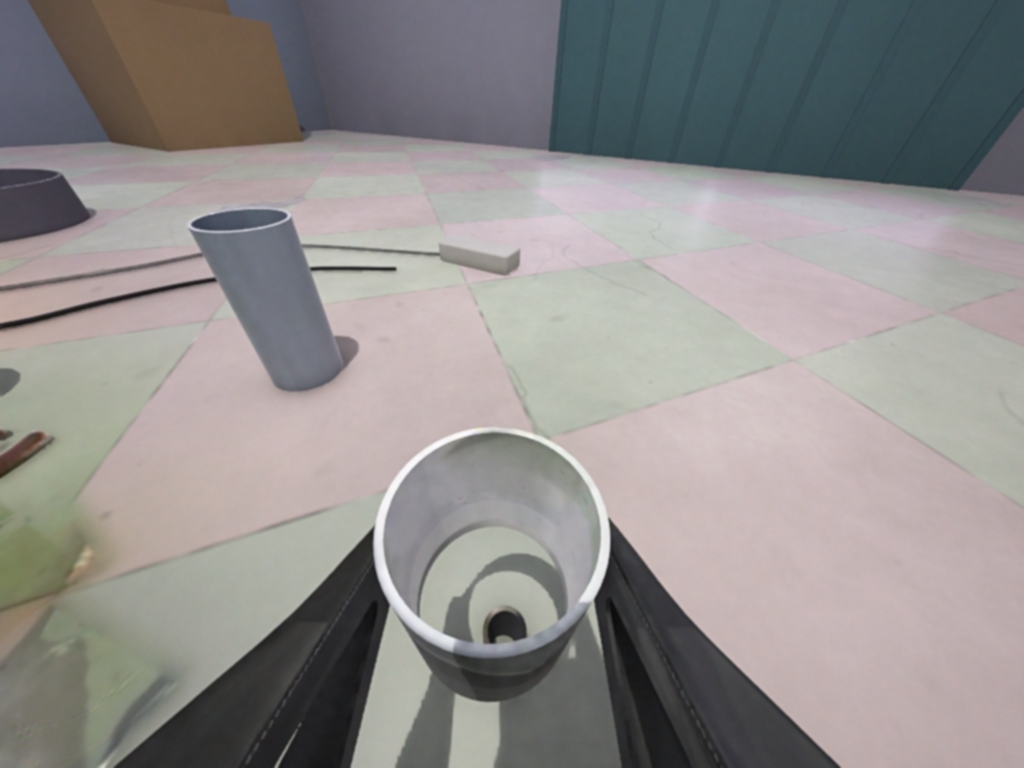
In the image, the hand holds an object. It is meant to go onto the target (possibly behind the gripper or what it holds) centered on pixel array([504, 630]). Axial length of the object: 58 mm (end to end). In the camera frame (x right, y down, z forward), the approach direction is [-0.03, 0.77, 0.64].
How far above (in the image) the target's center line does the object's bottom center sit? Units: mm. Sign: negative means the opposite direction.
1
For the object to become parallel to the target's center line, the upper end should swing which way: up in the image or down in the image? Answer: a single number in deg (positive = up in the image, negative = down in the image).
1
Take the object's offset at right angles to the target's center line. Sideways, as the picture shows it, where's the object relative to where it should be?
Too far left
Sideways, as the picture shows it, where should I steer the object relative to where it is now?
Further right
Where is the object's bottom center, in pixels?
[493, 596]
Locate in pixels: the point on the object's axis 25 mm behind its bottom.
[493, 568]
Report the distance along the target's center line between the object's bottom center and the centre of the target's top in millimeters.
Can't tell exactly from nearly end-on: about 25 to 43 mm. A side view would help.
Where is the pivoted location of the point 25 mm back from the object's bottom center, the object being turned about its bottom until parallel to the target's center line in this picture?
[493, 566]
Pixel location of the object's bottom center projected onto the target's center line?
[506, 601]
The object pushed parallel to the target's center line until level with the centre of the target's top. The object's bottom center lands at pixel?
[493, 626]
